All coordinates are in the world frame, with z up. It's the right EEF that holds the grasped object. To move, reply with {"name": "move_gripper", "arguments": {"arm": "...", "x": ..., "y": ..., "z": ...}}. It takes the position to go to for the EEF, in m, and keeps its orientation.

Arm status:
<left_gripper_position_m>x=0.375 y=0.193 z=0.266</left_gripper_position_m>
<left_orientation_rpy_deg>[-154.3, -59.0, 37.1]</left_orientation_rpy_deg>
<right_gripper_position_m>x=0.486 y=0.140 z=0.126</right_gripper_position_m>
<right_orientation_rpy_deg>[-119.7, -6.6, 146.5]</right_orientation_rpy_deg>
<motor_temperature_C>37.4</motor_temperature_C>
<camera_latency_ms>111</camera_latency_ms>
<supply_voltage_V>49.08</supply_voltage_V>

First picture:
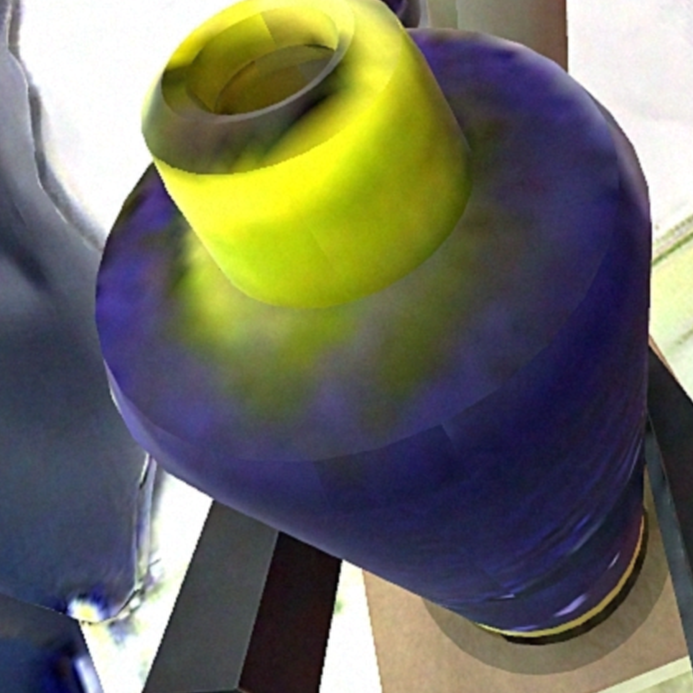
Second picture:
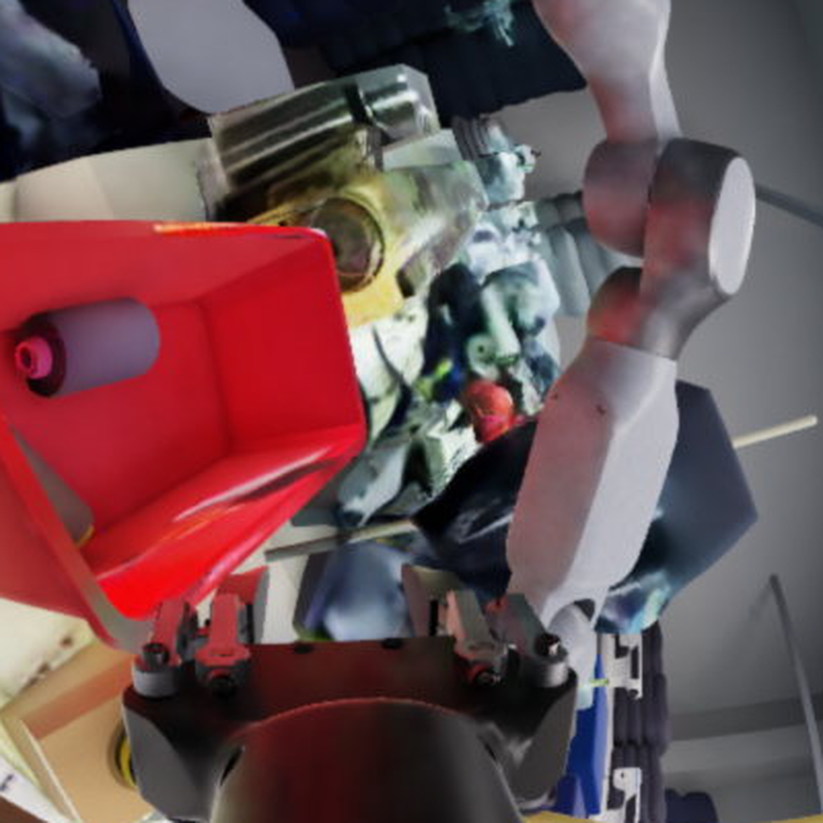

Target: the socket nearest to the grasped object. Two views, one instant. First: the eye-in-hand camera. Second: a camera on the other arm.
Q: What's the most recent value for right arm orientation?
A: [-119.7, -6.6, 146.5]
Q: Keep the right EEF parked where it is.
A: {"name": "move_gripper", "arguments": {"arm": "right", "x": 0.486, "y": 0.140, "z": 0.126}}
